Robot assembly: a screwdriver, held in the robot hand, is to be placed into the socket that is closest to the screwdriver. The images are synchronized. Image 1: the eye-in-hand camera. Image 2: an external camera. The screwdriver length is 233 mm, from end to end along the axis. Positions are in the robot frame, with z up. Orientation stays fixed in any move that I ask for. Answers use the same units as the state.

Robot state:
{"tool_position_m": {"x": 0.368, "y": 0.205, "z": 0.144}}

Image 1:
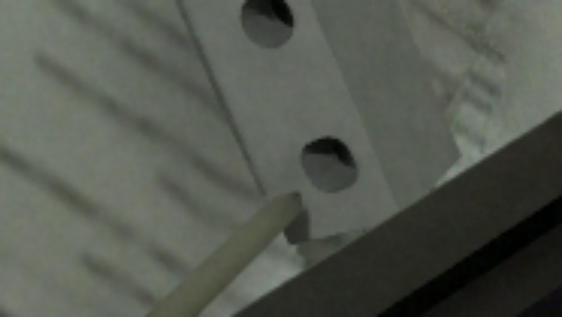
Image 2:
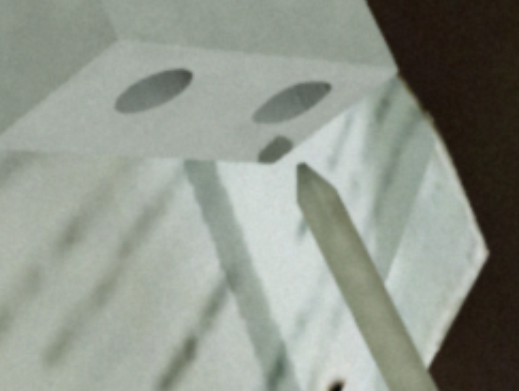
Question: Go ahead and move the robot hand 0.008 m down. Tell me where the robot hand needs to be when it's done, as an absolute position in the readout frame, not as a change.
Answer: {"x": 0.368, "y": 0.205, "z": 0.136}
